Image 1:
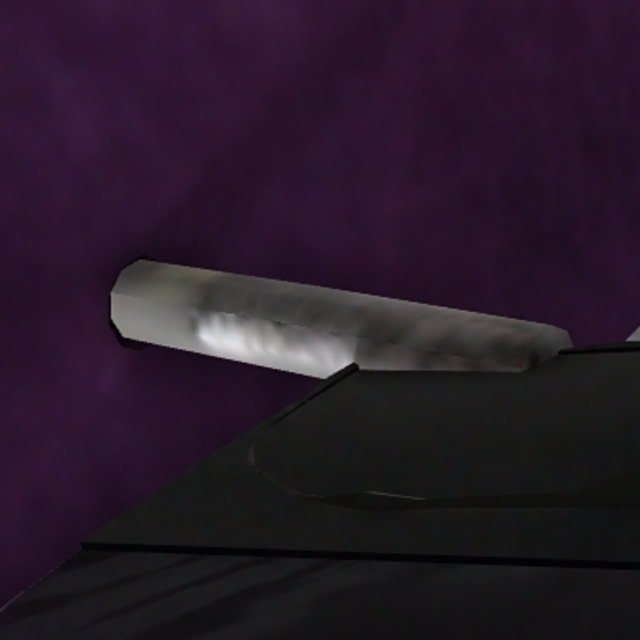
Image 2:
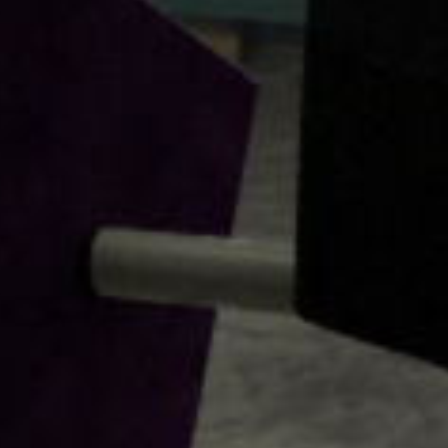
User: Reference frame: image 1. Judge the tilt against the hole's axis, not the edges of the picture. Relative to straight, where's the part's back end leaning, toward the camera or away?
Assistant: It's leaning toward the camera.
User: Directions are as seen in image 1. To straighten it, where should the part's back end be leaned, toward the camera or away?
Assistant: It should be leaned away from the camera.
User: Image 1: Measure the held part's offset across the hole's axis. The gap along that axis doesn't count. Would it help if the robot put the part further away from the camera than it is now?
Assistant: Yes
